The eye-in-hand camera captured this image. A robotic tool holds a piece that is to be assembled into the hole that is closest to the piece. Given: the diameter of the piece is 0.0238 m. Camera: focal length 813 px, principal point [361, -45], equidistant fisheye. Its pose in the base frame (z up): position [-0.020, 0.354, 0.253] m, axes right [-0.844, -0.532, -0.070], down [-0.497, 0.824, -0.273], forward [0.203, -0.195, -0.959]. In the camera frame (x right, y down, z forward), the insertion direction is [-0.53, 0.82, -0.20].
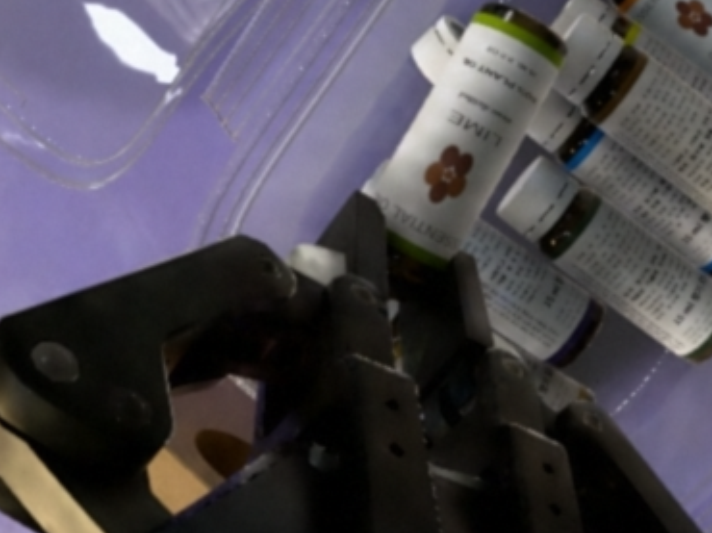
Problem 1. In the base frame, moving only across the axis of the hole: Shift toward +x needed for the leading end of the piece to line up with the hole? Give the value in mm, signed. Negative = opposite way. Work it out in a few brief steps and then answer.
Move to the right ≈ -1.5 mm, along [-1.00, 0.00, 0.02]
Move away from the viewer ≈ -2.6 mm, along [-0.02, 0.00, -1.00]
x: -1.5 × -1.0 + -2.6 × -0.02 = 1.6 mm
Final answer: 1.6
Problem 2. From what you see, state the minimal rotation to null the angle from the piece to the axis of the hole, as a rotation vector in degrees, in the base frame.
[1, 0, -2]
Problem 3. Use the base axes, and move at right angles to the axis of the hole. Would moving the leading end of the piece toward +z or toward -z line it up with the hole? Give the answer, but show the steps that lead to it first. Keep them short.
Move to the right ≈ -1.5 mm, along [-1.00, 0.00, 0.02]
Move away from the viewer ≈ -2.6 mm, along [-0.02, 0.00, -1.00]
z: -1.5 × 0.02 + -2.6 × -1.0 = 2.6 mm
Final answer: +z
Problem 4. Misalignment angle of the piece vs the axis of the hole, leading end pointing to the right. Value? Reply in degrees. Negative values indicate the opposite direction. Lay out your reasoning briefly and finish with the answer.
Leading end at [376, 285]
50 mm back along its center line: [486, 98]
If it were straight, that would be at [491, 101]
The difference has a component of 5.8 px to the left
At about 4.29 px/mm, that's 5.8 / 4.29 = 1.4 mm
Its rear end leans asin(1.4 / 50) = 2° that way, so its leading end points to the right
Final answer: 2
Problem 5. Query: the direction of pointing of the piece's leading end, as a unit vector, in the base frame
[-0.03, 1.00, -0.02]
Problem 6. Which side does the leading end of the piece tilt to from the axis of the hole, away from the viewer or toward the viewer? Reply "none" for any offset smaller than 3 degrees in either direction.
none
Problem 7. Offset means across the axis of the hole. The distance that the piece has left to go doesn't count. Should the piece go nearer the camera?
Yes
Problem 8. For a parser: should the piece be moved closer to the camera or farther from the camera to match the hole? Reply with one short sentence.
It should be moved closer to the camera.
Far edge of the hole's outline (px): [257, 448]
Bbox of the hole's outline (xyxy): [194, 429, 295, 502]
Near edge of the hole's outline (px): [231, 483]
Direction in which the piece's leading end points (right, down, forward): [-0.51, 0.84, -0.18]
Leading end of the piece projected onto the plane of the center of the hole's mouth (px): [253, 465]
